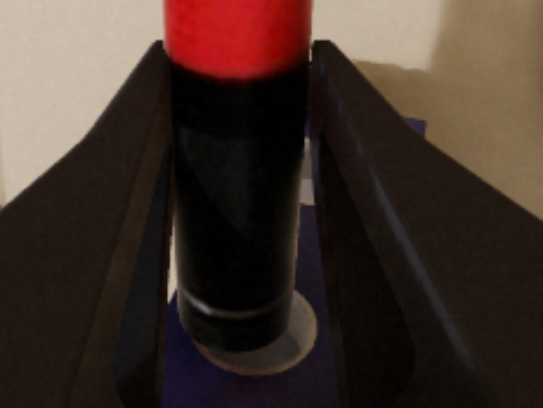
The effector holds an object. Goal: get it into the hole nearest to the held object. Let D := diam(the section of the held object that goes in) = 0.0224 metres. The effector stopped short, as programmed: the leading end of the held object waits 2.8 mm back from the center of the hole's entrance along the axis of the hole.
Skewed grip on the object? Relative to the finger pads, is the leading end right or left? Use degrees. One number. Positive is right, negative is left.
0

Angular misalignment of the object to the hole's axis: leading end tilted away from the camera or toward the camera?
toward

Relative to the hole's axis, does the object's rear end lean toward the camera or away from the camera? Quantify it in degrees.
4° away

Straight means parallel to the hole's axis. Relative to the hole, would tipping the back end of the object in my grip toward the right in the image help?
Yes

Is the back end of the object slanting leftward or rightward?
It slants leftward.
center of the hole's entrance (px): (253, 323)
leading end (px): (234, 315)
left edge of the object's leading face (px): (180, 310)
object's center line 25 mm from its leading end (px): (235, 231)
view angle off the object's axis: 40°
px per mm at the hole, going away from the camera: 3.8
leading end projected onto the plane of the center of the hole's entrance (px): (233, 322)
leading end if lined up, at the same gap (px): (254, 316)
